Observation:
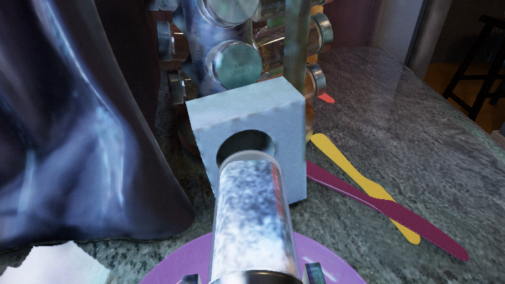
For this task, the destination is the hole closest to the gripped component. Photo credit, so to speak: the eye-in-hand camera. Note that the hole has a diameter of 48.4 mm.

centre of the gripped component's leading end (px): [250, 172]
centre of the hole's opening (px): [246, 155]
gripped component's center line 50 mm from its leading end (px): [252, 237]
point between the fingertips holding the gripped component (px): [252, 273]
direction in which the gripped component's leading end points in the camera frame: [-0.03, -0.60, 0.80]
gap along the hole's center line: 32.1 mm
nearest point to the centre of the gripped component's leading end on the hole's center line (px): [258, 182]
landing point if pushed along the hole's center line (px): [238, 145]
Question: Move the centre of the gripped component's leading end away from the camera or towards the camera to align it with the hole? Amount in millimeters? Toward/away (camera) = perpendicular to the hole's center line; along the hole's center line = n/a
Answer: away, 12.8 mm
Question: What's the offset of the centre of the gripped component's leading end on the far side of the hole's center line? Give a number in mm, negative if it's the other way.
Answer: -12.8
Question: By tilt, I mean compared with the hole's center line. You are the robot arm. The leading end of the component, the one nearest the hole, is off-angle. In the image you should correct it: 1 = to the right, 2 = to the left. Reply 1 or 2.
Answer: 2
